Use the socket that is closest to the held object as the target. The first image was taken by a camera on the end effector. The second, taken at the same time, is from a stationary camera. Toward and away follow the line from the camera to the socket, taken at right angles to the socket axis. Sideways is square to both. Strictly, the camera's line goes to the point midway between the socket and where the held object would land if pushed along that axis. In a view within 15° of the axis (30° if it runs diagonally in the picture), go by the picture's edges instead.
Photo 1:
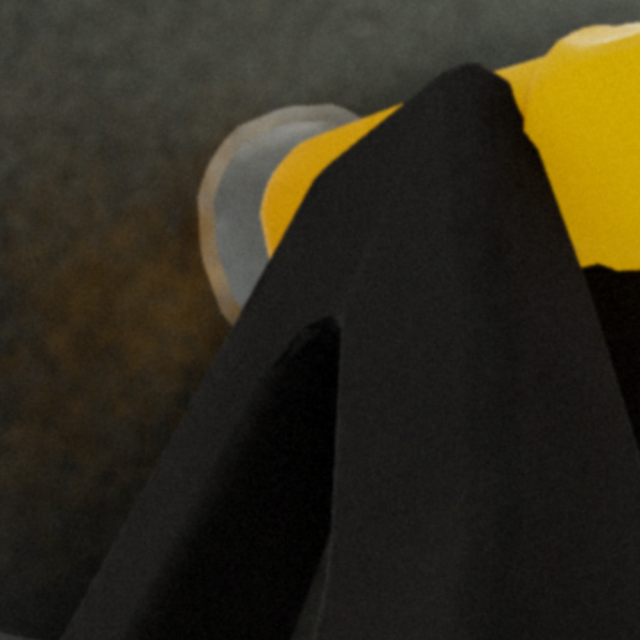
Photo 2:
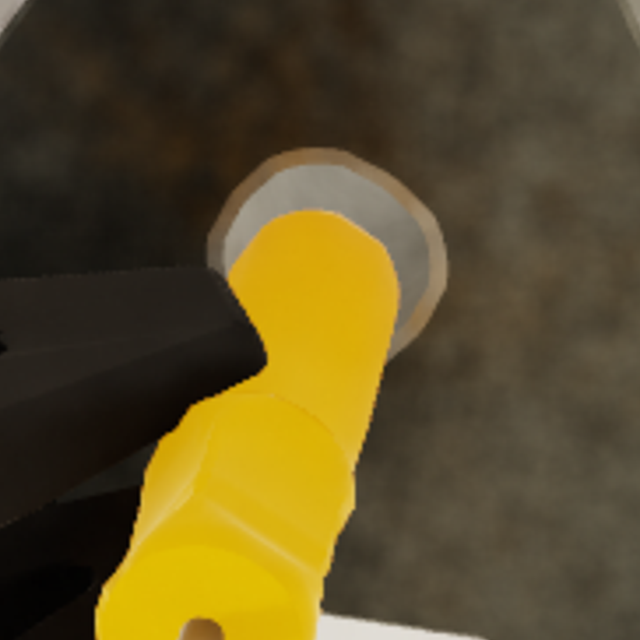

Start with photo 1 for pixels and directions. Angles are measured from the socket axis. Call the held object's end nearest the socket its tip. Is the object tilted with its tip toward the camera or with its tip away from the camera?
It's tilted 4° with its tip toward the camera.
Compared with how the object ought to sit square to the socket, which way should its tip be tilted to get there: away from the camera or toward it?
Away from the camera
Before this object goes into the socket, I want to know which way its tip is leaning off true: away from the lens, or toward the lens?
Toward the lens
